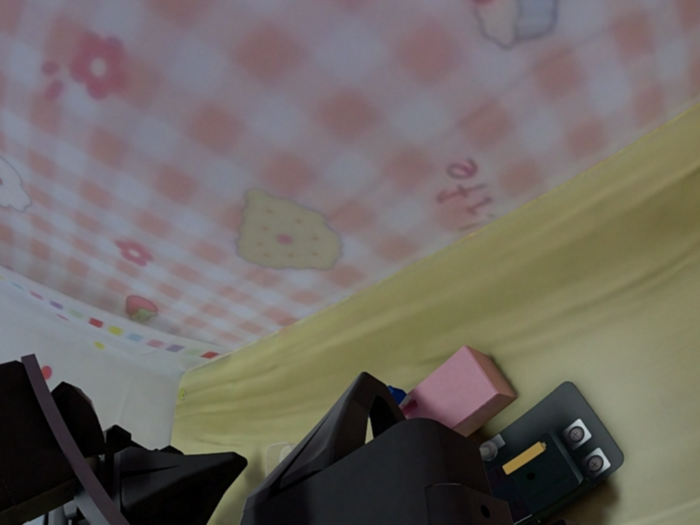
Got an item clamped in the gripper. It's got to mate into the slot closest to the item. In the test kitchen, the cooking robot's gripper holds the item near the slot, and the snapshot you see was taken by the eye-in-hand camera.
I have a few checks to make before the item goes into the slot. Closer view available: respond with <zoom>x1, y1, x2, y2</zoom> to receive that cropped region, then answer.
<zoom>350, 350, 450, 450</zoom>
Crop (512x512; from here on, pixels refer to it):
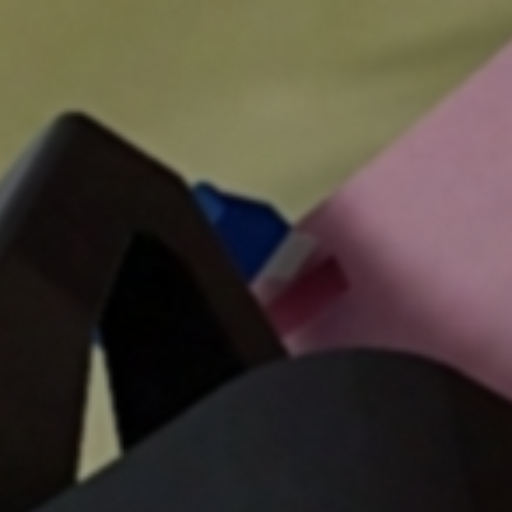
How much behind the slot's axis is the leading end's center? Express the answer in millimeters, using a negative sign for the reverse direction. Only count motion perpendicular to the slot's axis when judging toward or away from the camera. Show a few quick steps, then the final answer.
Leading end at (275, 294), slot at (271, 323)
Gap along the axis ≈ 0.1 mm
Pushed straight in, it lands at (276, 294)
Its miss has a component of 0.3 px away from the viewer
Scale that way ≈ 8.27 px/mm
Offset = 0.3 / 8.27 = 0.0 mm
=> 0.0
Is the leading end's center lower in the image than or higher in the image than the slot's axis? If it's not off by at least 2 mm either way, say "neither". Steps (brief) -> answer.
Leading end at (275, 294), slot at (271, 323)
Gap along the axis ≈ 0.1 mm
Pushed straight in, it lands at (276, 294)
Its miss has a component of 29.4 px toward the top of the picture
Scale that way ≈ 10.13 px/mm
Offset = 29.4 / 10.13 = 2.9 mm
=> higher
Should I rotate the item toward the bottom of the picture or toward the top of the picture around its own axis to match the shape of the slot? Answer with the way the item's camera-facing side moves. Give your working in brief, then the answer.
Across its leading end, its midline runs from (234, 347) to (316, 239)
Matched to the slot, that would run from (225, 332) to (327, 254)
So it's rolled about 17° toward the top of the picture
=> down
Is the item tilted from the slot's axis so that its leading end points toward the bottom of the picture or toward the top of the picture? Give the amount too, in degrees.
down, 1°
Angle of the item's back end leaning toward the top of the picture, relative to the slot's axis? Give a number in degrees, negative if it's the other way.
+1
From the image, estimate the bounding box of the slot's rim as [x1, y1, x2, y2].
[196, 252, 351, 391]
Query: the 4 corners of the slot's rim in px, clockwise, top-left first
(196, 356), (333, 252), (351, 287), (212, 391)
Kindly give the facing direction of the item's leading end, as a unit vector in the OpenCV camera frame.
[0.71, 0.42, 0.56]
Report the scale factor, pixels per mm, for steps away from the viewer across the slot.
8.3
